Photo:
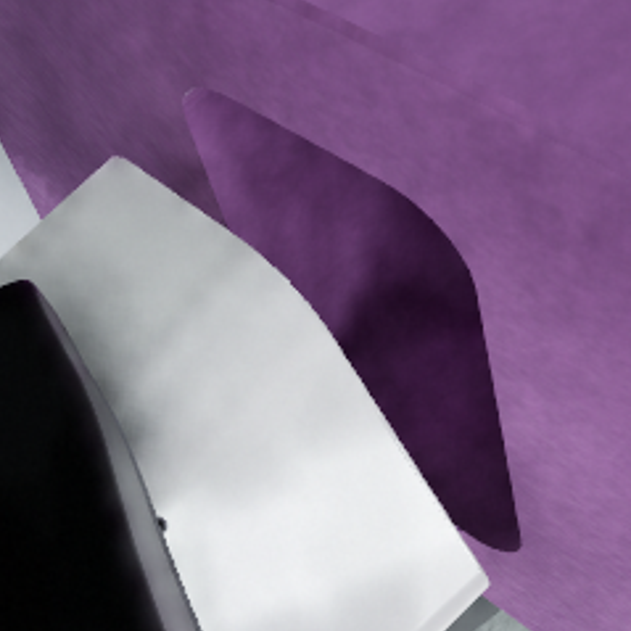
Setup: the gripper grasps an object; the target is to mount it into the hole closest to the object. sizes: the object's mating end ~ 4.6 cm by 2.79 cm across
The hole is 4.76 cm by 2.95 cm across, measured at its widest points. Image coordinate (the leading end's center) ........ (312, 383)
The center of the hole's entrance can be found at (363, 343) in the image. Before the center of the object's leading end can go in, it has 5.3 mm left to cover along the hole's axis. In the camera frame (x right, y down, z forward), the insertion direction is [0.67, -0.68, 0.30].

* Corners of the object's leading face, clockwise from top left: (90, 131), (295, 274), (508, 606), (322, 452)
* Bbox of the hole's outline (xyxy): [188, 89, 521, 551]
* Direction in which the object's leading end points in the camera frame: [0.71, -0.69, 0.16]
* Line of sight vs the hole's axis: 70°
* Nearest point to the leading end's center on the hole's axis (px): (318, 387)
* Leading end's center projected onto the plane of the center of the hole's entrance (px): (357, 340)
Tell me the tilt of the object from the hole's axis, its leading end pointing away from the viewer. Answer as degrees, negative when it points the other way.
-9
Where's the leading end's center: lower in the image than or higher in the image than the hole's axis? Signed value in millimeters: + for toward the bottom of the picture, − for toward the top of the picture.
-1
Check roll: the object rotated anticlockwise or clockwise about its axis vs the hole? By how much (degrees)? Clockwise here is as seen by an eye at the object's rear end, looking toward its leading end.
Anticlockwise, 9°
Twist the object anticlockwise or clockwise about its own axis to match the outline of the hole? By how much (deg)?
Clockwise, 9°
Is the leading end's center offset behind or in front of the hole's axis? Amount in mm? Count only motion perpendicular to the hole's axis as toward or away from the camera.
Behind, 1 mm
